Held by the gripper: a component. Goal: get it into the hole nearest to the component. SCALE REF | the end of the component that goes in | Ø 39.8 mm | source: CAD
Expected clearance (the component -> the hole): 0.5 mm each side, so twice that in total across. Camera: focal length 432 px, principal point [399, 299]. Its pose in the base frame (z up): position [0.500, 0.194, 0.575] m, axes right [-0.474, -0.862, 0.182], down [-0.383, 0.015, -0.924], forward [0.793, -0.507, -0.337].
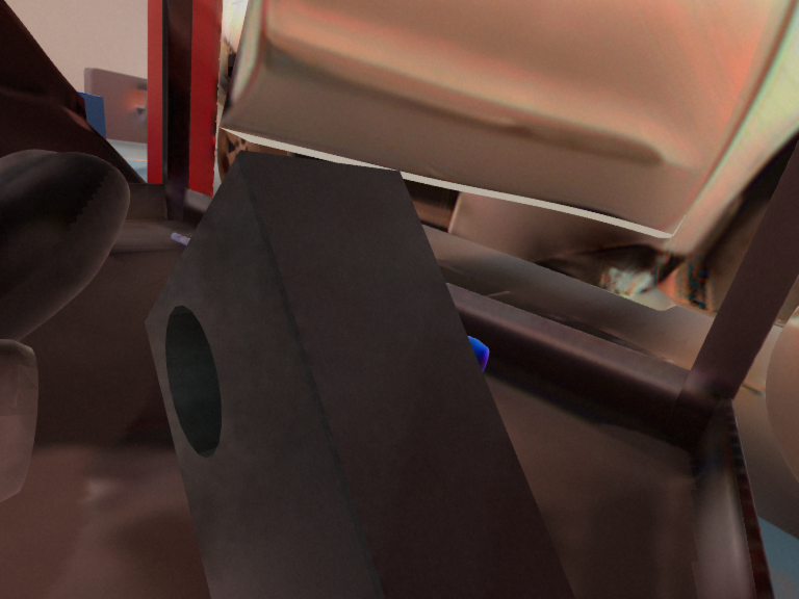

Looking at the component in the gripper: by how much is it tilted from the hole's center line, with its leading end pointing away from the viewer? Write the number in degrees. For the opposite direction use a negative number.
7

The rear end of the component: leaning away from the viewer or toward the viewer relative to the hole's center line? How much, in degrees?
Toward, 7 degrees

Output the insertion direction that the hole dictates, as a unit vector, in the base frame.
[0.25, -0.97, 0.00]

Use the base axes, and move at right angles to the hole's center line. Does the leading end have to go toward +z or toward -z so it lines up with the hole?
+z

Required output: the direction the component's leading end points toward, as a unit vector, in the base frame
[0.24, -0.94, -0.23]

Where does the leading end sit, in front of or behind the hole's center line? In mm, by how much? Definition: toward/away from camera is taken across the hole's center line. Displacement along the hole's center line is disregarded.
Behind, 23.6 mm

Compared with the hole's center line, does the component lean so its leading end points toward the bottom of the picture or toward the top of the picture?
Down

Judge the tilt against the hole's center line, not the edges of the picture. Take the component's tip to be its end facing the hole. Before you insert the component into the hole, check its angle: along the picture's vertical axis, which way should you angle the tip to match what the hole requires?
Up
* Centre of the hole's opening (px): [190, 380]
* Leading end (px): [21, 418]
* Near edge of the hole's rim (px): [218, 374]
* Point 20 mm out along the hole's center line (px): [101, 401]
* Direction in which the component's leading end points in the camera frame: [0.65, 0.10, 0.75]
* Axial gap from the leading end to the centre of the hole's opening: 33.6 mm
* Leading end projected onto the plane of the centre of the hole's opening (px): [165, 385]
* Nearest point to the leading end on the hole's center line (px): [25, 418]
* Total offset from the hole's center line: 23.6 mm
